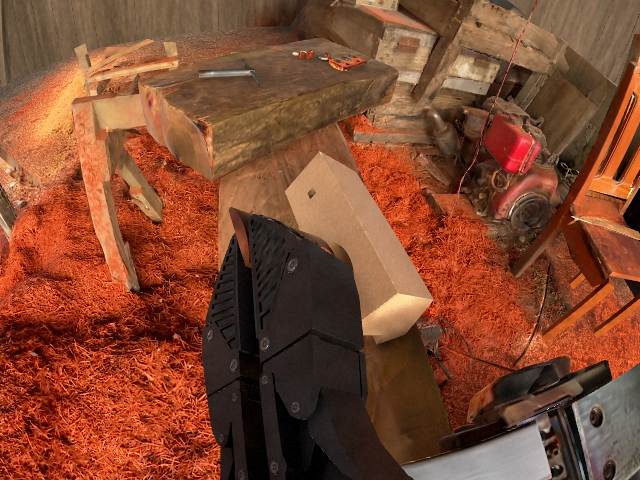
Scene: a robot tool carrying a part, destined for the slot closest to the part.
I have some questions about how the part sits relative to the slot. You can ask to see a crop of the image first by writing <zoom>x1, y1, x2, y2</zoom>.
<zoom>170, 100, 380, 310</zoom>
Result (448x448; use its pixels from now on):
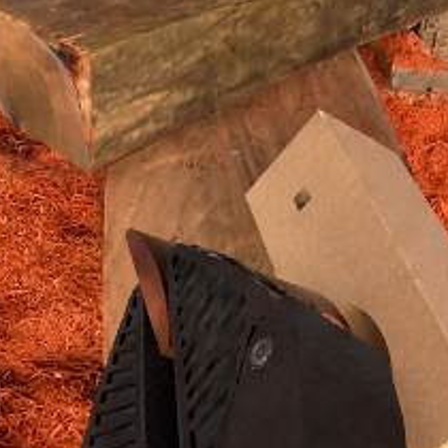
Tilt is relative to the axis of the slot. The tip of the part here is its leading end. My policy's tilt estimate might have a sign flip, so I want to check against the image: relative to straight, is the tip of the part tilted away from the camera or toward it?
The tip is tilted away from the camera.
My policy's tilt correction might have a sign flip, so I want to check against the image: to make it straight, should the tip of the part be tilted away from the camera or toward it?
The tip should be tilted toward the camera.
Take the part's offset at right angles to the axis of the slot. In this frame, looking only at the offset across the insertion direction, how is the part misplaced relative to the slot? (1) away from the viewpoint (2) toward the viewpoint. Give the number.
1
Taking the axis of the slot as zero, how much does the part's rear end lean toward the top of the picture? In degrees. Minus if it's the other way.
0.0
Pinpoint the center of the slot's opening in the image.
[371, 344]
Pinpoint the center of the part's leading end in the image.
[343, 334]
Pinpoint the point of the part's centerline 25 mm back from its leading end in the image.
[291, 319]
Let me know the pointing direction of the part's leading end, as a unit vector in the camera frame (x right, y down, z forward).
[0.59, 0.19, 0.78]
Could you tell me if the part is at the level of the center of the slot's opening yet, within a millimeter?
No
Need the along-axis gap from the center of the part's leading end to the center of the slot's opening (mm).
11.3 mm
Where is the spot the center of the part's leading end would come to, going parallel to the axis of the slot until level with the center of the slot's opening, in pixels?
[367, 340]
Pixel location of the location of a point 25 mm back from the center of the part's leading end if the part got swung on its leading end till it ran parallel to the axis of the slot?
[281, 317]
